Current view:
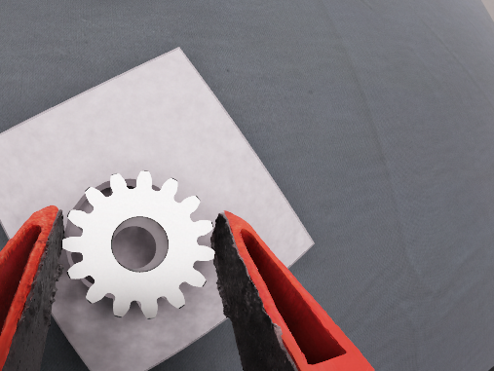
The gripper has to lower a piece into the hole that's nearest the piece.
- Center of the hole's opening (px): (127, 239)
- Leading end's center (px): (134, 247)
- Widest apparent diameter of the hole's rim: 124 px
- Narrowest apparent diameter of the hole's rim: 120 px
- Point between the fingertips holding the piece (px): (137, 227)
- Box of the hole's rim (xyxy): [64, 179, 188, 299]
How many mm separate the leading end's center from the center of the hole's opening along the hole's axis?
Can't tell exactly from nearly end-on: roughly 0 to 9 mm. A side view would help.
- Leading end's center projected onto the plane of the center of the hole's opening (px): (132, 247)
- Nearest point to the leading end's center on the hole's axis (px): (128, 239)
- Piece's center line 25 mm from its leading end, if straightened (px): (143, 248)
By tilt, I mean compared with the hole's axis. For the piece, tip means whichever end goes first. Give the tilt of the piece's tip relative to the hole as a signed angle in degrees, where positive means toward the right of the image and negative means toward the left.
+2°
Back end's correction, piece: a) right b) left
a
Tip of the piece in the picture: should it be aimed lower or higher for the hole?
higher
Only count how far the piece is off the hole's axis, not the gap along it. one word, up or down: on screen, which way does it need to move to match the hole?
up
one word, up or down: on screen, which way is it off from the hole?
down
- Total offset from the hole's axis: 3.5 mm
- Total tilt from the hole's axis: 3°
